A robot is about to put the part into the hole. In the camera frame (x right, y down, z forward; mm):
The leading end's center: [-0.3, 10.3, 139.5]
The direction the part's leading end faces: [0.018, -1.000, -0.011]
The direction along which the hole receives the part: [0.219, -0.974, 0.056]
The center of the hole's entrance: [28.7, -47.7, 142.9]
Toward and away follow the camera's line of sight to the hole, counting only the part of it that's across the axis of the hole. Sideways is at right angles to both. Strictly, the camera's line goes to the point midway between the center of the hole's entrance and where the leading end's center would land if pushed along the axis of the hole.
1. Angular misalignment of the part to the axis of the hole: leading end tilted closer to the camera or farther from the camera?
closer

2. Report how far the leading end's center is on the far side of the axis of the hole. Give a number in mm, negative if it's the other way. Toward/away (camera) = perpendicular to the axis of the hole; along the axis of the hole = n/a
-0.9

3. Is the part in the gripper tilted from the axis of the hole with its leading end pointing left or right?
left

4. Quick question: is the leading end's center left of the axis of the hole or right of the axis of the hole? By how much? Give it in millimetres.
left, 15.5 mm
